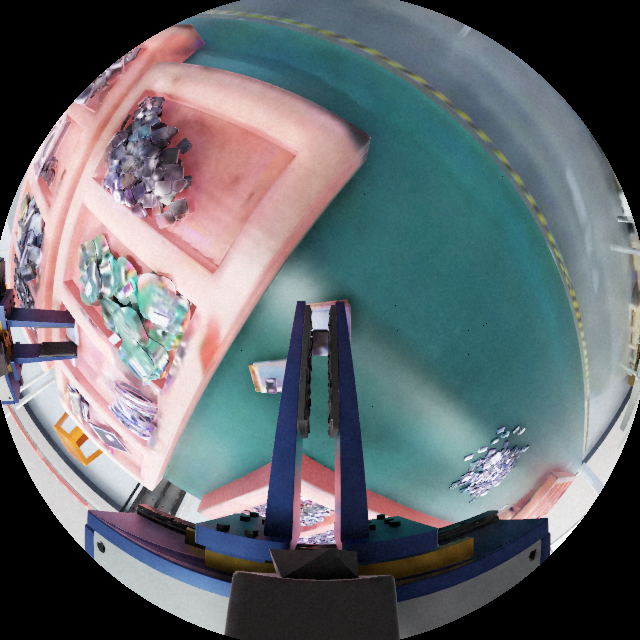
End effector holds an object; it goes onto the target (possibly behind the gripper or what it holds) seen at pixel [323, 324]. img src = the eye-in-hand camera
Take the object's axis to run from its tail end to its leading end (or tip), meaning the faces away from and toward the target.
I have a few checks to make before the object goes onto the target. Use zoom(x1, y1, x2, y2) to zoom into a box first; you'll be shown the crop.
zoom(270, 270, 380, 380)
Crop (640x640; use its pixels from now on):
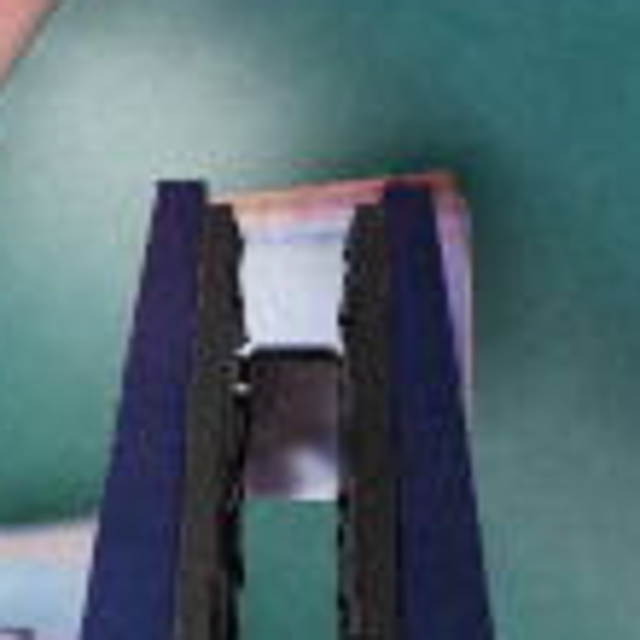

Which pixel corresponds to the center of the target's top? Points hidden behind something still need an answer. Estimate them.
(312, 316)

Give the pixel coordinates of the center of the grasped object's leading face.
(293, 417)

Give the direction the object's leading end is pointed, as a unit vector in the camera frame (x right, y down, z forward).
[0.01, -0.29, 0.96]

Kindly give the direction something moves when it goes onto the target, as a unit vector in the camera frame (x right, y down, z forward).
[0.01, -0.28, 0.96]

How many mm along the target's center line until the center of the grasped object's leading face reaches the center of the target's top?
43.7 mm

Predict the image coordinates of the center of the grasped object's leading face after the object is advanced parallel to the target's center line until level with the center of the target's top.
(296, 279)

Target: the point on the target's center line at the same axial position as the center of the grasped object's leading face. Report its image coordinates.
(314, 465)

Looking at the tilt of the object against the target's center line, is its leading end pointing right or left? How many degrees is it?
Hard to tell from this view: probably between 17° left and 23° right. I'd look again from closer, or from another side.

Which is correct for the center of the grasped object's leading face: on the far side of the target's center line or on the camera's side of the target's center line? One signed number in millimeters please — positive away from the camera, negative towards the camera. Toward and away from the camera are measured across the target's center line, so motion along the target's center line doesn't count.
-4.6

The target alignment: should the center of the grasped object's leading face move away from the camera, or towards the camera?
Away

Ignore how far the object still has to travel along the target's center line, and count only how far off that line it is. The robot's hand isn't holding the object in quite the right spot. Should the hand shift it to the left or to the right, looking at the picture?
It should shift it to the right.

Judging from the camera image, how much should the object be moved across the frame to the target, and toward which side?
1.9 mm toward the right

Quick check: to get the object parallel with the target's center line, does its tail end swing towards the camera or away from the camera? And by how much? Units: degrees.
Unclear from this view: probably between 8° towards and 32° away. I'd look again from closer, or from another side.
